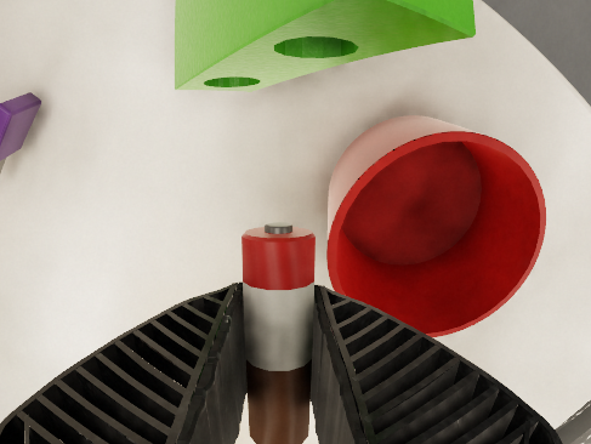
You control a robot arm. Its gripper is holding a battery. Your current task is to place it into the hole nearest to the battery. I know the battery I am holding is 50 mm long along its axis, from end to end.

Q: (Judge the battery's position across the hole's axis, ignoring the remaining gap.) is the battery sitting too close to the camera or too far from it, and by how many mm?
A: too close to the camera, 4 mm

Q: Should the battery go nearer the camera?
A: No

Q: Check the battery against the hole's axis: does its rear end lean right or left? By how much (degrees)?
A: Left, 1°

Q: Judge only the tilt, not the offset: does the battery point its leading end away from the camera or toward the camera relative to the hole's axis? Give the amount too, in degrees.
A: Away, 1°

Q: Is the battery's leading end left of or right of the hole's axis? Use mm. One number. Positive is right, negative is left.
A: -8

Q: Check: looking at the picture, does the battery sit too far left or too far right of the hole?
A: Too far left
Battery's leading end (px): x=278, y=224
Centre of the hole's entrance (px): x=315, y=48
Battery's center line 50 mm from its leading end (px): x=279, y=433
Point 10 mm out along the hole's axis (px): x=316, y=96
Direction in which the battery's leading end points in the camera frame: [0.00, -0.96, -0.27]
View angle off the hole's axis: 74°
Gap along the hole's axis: 35 mm
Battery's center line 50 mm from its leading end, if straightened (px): x=281, y=430
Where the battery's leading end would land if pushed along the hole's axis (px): x=275, y=43
